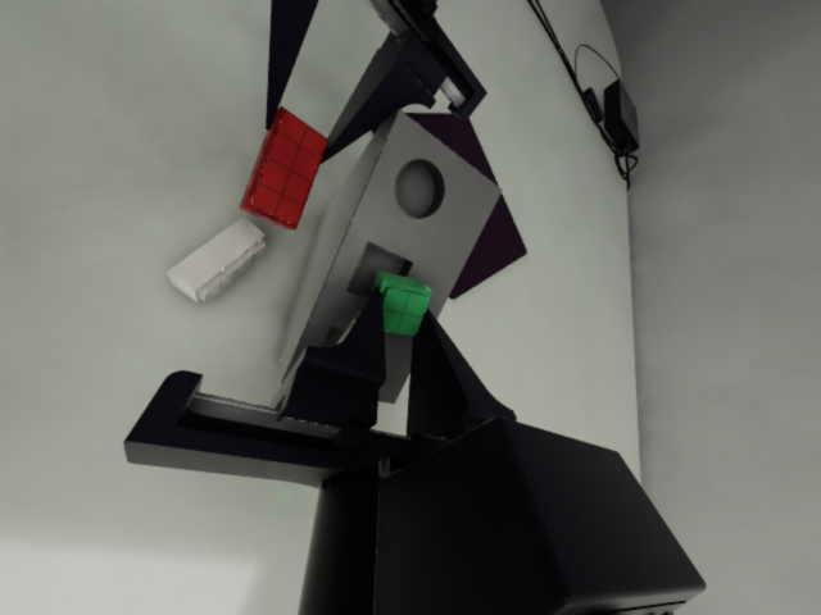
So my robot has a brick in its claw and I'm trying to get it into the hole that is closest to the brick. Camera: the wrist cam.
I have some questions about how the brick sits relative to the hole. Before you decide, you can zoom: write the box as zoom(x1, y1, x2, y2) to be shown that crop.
zoom(280, 190, 470, 380)
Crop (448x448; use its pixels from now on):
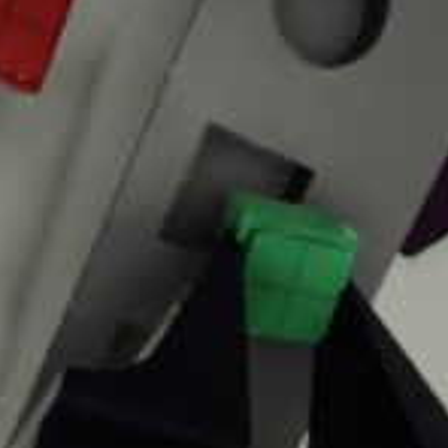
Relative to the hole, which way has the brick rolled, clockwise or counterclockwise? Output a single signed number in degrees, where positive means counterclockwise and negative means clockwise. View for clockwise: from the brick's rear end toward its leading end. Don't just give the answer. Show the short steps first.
Across its leading end, its midline runs from [215, 243] to [322, 265]
Matched to the hole, that would run from [219, 233] to [318, 274]
So it's rolled about 11° counterclockwise
Answer: 11
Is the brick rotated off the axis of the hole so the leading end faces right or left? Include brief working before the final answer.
Leading end at [270, 254]
20 mm back along its center line: [286, 284]
If it were straight, that would be at [296, 278]
The difference has a component of 9.9 px left
At about 3.73 px/mm, that's 9.9 / 3.73 = 2.7 mm
Its rear end leans asin(2.7 / 20) = 8° that way, so its leading end points right
Answer: right
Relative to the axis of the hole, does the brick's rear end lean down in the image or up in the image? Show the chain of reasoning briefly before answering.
Leading end at [270, 254]
20 mm back along its center line: [286, 284]
If it were straight, that would be at [296, 278]
The difference has a component of 5.1 px down in the image
At about 3.67 px/mm, that's 5.1 / 3.67 = 1.4 mm
Its rear end leans asin(1.4 / 20) = 4° that way, so its leading end points up in the image
Answer: down
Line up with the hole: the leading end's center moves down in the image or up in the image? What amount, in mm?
14.6 mm up
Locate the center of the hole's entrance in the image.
[238, 203]
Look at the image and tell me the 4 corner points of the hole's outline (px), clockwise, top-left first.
[208, 120], [315, 171], [264, 278], [156, 237]
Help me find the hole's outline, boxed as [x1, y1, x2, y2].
[156, 120, 315, 278]
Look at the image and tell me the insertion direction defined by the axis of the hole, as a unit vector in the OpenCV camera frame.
[-0.38, -0.32, 0.87]
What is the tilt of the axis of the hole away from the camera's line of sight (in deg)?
21
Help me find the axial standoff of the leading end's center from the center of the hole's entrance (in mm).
3.9
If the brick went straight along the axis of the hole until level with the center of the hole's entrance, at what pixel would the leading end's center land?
[266, 250]
